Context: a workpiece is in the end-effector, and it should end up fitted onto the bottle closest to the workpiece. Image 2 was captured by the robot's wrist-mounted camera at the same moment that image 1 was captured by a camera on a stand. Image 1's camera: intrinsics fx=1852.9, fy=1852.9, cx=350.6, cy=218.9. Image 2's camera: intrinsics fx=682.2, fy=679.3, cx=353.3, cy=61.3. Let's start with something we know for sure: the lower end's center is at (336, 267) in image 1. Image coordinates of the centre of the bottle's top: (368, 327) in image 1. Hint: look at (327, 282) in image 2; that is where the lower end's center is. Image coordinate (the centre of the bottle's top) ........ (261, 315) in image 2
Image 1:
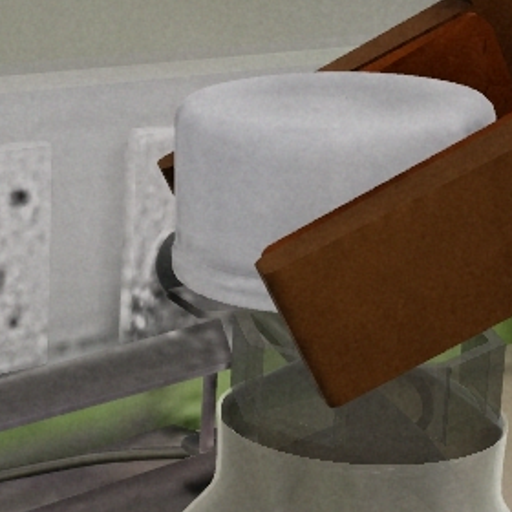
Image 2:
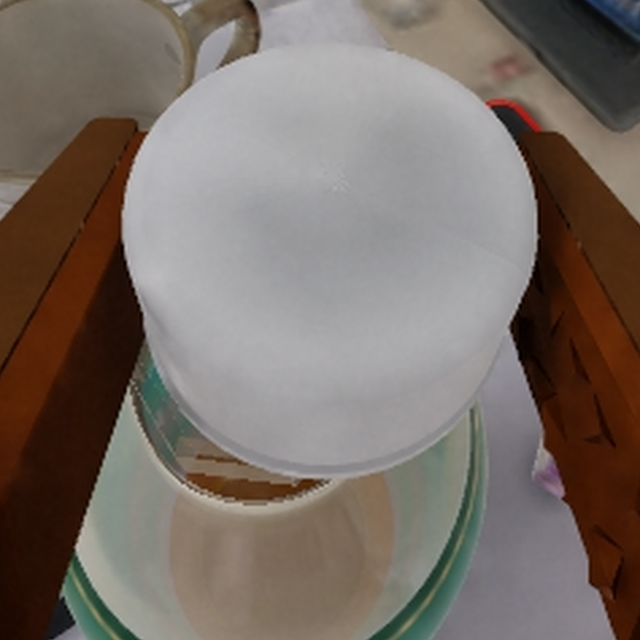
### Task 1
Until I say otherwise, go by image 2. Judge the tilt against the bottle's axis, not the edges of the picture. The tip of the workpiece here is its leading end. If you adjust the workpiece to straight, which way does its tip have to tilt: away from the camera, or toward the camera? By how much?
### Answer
Away from the camera, 4 degrees

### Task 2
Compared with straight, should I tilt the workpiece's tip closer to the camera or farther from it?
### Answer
Farther from the camera.

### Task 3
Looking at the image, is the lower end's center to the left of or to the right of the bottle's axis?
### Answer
Right

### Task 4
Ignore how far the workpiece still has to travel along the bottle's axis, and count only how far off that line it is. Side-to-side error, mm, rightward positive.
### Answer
5.7 mm

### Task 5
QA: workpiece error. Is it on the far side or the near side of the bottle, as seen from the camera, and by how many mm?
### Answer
Far side, 1.3 mm

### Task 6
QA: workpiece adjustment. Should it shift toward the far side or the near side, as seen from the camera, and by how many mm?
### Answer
Near side, 1.3 mm

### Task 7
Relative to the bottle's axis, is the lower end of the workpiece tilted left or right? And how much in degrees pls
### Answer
0°
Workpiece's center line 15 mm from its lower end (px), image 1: (335, 108)
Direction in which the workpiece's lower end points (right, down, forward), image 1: [0.01, 0.97, 0.26]
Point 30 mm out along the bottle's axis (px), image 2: (243, 128)
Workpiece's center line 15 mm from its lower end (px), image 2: (333, 185)
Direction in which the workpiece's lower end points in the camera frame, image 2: [-0.06, 0.69, 0.72]
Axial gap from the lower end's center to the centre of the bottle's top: 4.2 mm
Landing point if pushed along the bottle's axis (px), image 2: (325, 299)
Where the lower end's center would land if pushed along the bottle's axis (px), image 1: (333, 310)
